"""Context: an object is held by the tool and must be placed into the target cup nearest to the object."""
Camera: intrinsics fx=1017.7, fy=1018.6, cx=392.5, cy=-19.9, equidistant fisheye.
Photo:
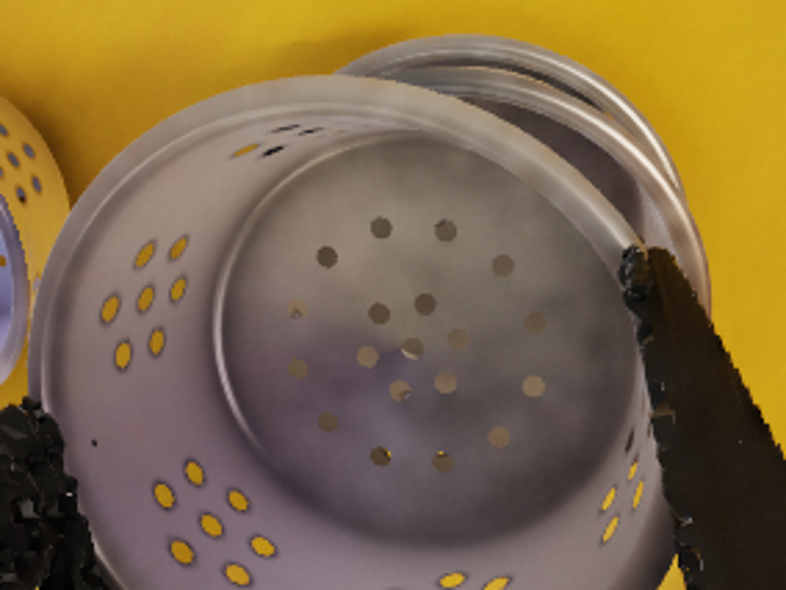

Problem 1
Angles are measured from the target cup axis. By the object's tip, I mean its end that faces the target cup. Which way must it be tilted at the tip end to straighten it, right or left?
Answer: left
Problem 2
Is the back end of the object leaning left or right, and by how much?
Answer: Left, 8°
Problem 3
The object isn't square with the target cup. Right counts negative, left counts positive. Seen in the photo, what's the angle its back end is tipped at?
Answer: 8°
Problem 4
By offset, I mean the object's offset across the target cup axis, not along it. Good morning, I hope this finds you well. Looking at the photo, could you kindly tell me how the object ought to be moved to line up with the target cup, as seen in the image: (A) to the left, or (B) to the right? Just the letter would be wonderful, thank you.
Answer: B
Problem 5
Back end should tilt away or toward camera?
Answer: away
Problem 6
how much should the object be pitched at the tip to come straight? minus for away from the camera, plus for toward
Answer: +11°
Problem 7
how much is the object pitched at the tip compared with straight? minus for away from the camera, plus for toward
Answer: -11°
